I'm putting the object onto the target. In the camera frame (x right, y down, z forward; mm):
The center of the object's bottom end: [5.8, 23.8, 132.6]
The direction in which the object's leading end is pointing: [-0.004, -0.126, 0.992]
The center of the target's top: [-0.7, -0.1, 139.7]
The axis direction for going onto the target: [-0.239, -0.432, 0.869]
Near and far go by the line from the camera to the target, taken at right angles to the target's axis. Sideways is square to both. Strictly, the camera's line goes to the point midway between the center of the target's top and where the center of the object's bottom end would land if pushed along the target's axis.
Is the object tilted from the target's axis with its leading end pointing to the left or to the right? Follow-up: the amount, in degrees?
right, 4 degrees
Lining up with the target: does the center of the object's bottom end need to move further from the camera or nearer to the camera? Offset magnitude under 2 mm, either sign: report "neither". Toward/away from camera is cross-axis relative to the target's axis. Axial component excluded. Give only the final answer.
nearer
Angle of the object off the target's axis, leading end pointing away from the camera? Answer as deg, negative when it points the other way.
23
